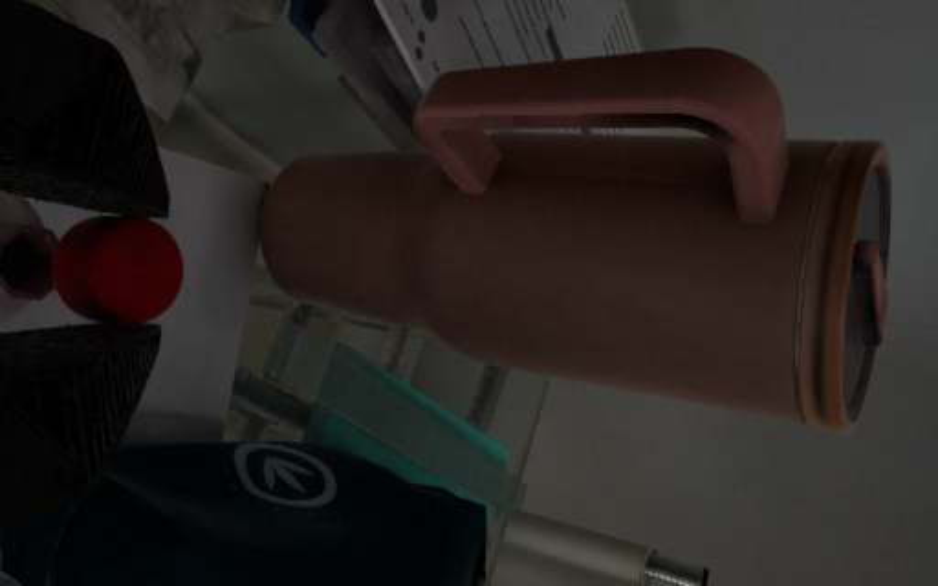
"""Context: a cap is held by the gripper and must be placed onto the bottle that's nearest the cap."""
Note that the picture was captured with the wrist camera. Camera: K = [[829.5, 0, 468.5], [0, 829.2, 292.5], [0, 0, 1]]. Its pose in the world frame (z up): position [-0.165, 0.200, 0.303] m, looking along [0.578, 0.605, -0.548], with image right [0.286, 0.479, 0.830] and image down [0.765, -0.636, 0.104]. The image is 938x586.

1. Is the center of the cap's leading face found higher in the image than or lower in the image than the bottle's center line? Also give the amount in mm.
Higher, 1.0 mm
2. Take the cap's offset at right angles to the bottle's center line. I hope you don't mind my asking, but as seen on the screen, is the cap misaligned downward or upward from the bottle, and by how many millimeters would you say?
Upward, 1.0 mm
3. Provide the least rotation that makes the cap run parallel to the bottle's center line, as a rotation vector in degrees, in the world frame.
[2, 4, 0]
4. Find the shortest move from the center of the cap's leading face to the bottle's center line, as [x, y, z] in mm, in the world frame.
[-1.0, -2.4, 0.0]
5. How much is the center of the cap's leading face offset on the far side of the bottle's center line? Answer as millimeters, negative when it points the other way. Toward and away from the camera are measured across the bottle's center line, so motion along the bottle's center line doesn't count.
2.4
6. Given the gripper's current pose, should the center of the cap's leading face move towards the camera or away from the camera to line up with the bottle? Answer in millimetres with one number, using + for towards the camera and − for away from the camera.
2.4
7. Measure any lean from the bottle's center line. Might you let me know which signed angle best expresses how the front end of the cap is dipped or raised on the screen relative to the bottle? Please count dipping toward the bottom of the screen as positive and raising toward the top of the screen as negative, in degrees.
+4°
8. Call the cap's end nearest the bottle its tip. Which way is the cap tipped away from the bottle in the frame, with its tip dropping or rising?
dropping
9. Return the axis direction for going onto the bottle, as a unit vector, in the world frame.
[0.00, 0.00, -1.00]
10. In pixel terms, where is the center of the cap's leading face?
[100, 268]
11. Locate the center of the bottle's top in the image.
[31, 262]
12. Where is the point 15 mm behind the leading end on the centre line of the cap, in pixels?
[140, 270]
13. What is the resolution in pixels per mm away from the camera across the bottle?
4.1
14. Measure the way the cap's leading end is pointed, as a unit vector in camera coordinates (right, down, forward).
[-0.82, -0.04, 0.57]
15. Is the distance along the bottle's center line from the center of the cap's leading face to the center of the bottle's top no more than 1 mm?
No
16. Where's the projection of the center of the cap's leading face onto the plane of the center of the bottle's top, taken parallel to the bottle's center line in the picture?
[41, 260]
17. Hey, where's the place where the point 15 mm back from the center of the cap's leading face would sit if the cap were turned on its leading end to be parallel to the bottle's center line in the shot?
[141, 275]
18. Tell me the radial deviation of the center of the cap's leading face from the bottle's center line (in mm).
2.6 mm
